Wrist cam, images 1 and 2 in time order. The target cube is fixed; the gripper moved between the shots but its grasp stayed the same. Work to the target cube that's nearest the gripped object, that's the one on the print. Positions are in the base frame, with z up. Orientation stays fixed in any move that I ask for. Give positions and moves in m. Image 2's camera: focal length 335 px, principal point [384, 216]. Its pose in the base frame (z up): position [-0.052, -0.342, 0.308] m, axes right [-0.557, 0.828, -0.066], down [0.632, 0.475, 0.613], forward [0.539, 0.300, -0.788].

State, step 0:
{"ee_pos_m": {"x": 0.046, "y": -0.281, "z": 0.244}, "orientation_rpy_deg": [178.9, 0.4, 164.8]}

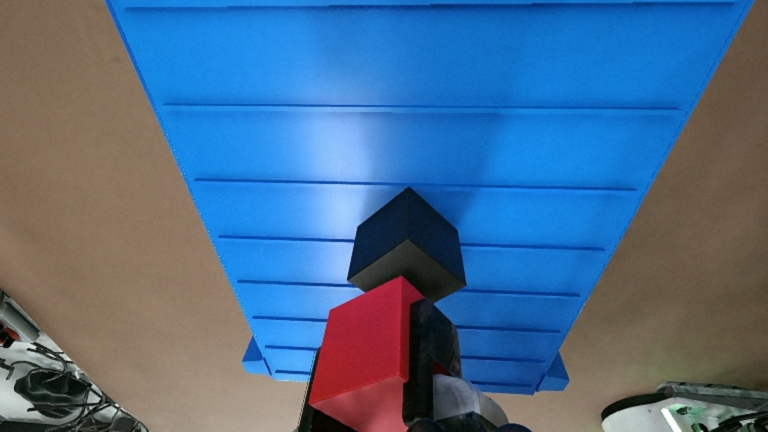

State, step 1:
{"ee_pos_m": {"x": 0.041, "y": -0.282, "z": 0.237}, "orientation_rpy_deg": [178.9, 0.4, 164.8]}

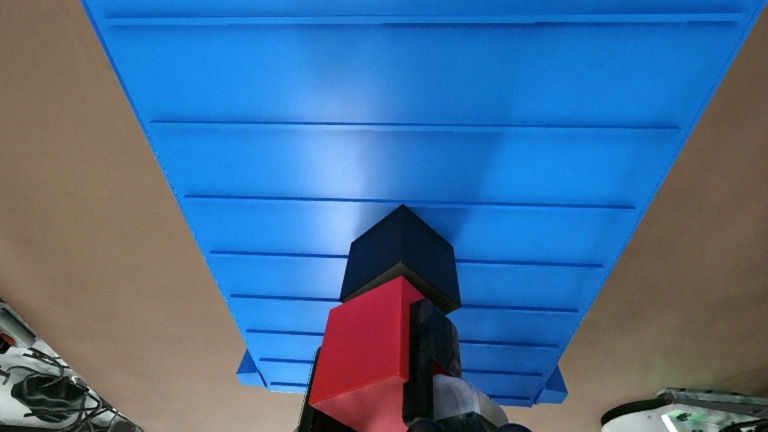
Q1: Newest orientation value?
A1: [178.9, 0.4, 164.8]
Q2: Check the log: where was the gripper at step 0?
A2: {"x": 0.046, "y": -0.281, "z": 0.244}
